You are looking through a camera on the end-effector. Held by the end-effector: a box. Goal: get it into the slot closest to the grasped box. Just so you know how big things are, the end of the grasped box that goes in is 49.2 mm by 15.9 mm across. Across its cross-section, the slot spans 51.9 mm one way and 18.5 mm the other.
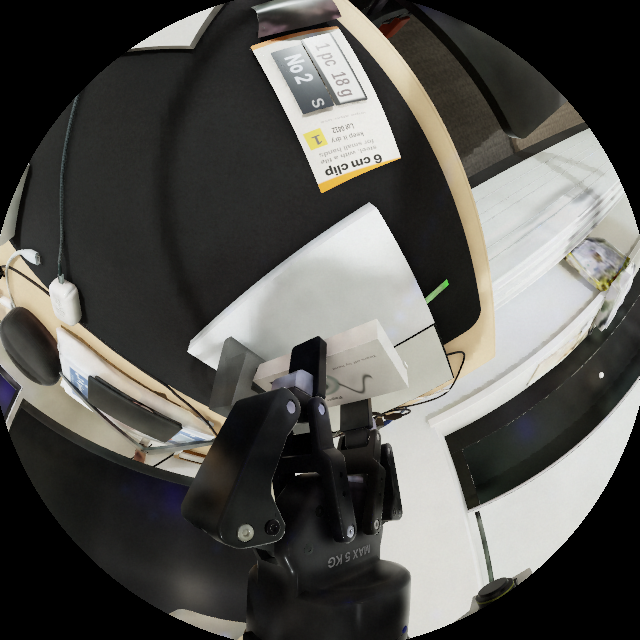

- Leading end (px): (278, 390)
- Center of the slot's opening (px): (278, 392)
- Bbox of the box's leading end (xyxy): [252, 364, 299, 414]
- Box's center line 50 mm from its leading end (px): (332, 375)
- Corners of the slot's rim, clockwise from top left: (256, 367), (300, 395), (297, 414), (250, 389)
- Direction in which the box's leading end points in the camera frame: [-0.81, 0.36, 0.46]
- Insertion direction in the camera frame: [-0.81, 0.36, 0.46]
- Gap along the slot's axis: 2.7 mm
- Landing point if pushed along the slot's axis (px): (275, 391)
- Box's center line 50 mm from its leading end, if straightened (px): (332, 376)
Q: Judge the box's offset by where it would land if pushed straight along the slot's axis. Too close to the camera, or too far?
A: Too close.
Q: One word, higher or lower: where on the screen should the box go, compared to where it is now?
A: lower
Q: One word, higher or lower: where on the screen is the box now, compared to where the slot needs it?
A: higher
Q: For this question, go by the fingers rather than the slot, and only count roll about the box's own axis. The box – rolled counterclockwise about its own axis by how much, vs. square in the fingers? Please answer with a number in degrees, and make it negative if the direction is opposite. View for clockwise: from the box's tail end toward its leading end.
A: -7
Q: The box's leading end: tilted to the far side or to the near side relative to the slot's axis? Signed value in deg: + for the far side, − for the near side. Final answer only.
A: 0
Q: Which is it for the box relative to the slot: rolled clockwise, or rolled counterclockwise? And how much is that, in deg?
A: Clockwise, 7°
